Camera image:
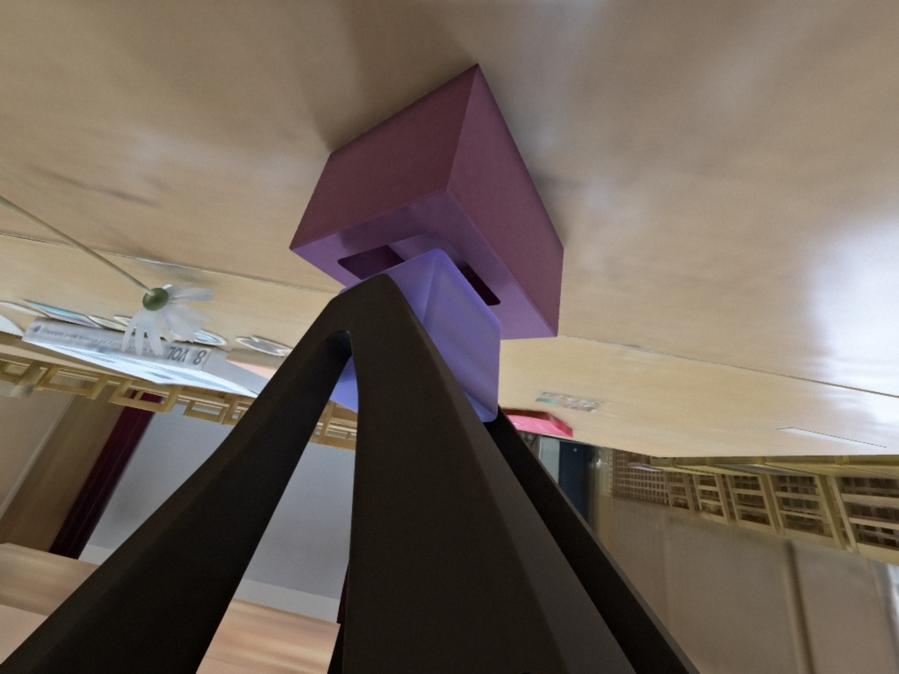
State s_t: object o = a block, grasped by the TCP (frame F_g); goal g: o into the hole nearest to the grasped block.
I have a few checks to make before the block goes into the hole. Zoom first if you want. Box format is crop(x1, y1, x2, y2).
crop(270, 70, 640, 440)
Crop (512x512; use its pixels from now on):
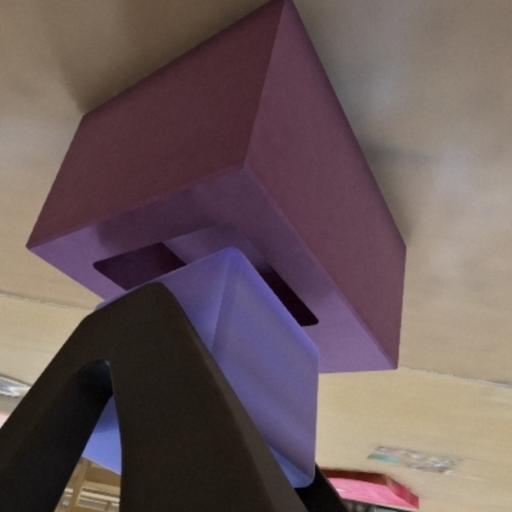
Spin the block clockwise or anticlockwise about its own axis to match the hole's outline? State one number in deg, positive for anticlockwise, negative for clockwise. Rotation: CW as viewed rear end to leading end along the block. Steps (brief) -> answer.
Across its leading end, its midline runs from (149, 345) to (285, 301)
Matched to the hole, that would run from (148, 344) to (286, 302)
So it's rolled about 1° anticlockwise
Answer: -1
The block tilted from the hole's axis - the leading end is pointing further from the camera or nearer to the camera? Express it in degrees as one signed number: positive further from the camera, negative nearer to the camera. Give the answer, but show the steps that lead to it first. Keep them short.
If it were straight, the block would be seen about 65° from end-on
It's seen about 52° from end-on
Its rear end leans 65 - 52 = 13° nearer to the camera, so its leading end points further from the camera
Answer: 13
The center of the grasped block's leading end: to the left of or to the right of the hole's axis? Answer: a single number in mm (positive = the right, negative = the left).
1.8
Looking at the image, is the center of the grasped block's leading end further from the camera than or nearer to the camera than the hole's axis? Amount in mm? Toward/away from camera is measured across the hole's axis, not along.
nearer, 4.2 mm
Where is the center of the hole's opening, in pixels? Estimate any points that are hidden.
(208, 294)
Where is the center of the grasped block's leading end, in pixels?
(211, 325)
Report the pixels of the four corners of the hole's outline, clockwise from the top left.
(88, 264), (231, 220), (322, 324), (194, 339)
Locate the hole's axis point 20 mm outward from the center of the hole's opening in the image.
(183, 391)
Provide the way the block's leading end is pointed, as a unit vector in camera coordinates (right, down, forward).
[0.12, -0.83, 0.54]
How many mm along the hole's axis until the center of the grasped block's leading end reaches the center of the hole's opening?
8.1 mm
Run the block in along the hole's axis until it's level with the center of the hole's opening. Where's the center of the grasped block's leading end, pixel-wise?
(220, 286)
